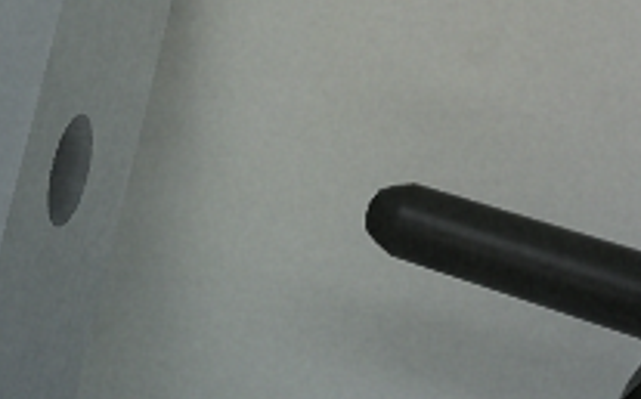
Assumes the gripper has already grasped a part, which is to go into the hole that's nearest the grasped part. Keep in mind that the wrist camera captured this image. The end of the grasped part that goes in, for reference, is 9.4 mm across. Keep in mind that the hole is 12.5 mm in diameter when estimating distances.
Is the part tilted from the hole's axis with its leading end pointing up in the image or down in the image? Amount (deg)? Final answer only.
Up, 7°
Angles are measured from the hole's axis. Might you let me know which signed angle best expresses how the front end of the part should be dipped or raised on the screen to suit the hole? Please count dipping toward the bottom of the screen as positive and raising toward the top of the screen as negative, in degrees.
+7°
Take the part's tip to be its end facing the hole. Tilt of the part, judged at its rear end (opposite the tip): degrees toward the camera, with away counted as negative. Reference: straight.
-5°
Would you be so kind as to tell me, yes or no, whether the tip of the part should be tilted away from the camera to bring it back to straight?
Yes
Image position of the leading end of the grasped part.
x=367, y=208
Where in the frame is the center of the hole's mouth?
x=70, y=170
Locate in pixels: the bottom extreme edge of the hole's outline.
x=57, y=227
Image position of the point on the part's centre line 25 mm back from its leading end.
x=587, y=277
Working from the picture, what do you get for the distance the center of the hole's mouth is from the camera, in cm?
20.4 cm
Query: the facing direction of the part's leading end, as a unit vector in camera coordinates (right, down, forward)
[-0.95, -0.30, 0.00]
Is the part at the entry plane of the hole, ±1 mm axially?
No
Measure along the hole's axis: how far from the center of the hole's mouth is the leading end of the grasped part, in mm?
33.0 mm
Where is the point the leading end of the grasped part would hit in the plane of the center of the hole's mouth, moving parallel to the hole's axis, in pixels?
x=73, y=155
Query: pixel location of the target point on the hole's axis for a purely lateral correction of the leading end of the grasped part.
x=365, y=223
